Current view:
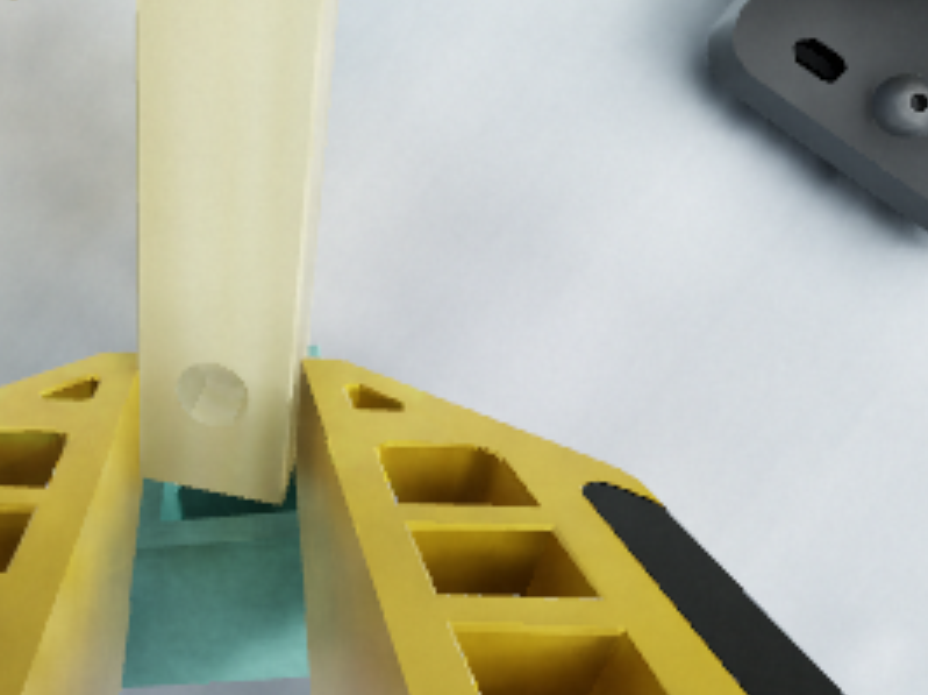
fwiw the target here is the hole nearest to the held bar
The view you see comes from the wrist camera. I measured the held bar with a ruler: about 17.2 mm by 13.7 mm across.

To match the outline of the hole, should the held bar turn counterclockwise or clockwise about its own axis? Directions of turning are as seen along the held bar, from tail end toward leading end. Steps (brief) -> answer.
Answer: Across its leading end, its midline runs from (155, 443) to (292, 468)
Matched to the hole, that would run from (152, 453) to (293, 458)
So it's rolled about 13° clockwise
So: Counterclockwise
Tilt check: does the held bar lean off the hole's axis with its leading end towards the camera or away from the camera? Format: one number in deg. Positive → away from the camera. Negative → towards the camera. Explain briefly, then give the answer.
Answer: If it were straight, the held bar would be seen about 49° from end-on
It's seen about 51° from end-on
Its tail end leans 51 - 49 = 2° away from the camera, so its leading end points towards the camera
So: -2
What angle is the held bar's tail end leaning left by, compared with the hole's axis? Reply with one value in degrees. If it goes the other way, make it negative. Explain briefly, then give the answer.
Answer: Leading end at (222, 455)
30 mm back along its center line: (232, 231)
If it were straight, that would be at (188, 237)
The difference has a component of 44.3 px right
At about 9.34 px/mm, that's 44.3 / 9.34 = 4.7 mm
Its tail end leans asin(4.7 / 30) = 9° that way, so its leading end points left
So: -9
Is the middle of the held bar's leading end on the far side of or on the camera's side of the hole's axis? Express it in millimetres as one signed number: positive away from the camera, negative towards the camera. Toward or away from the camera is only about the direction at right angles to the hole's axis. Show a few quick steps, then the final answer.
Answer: Leading end at (222, 455), hole at (232, 474)
Gap along the axis ≈ 10.9 mm
Pushed straight in, it lands at (232, 522)
Its miss has a component of 47.2 px towards the camera
Scale that way ≈ 5.42 px/mm
Offset = 47.2 / 5.42 = 8.7 mm
So: -8.7
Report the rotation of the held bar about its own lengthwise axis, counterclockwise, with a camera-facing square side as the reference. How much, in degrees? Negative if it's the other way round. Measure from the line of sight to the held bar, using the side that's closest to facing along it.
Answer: -12
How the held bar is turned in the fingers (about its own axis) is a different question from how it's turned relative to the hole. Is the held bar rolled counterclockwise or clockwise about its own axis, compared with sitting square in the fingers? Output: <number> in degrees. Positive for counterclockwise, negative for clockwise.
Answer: -13
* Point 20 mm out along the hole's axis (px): (214, 353)
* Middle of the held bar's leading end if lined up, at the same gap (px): (222, 410)
